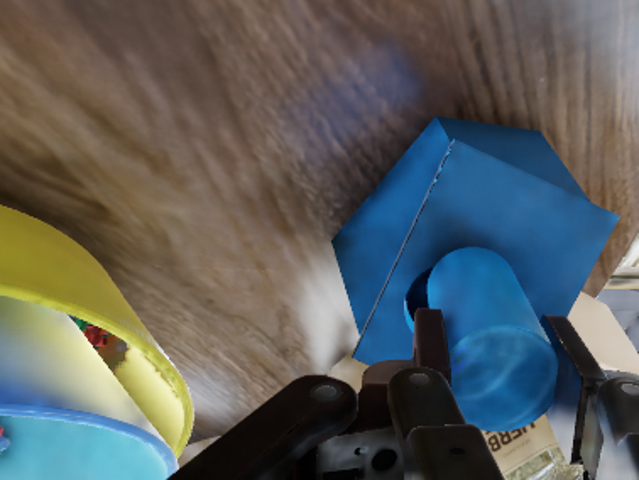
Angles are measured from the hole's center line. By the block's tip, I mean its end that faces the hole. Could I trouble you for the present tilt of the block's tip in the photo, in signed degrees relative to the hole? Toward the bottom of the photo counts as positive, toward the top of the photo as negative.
-11°
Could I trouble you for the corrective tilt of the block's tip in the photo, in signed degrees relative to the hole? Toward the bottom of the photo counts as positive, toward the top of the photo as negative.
+11°
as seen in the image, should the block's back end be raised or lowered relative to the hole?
it should be raised.
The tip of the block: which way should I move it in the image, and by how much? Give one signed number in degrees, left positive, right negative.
-3°
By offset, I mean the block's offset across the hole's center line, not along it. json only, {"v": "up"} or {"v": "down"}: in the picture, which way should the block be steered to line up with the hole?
{"v": "down"}
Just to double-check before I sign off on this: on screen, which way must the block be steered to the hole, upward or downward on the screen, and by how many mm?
Downward, 8 mm
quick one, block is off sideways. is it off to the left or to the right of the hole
to the right
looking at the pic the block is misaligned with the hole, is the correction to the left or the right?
to the left
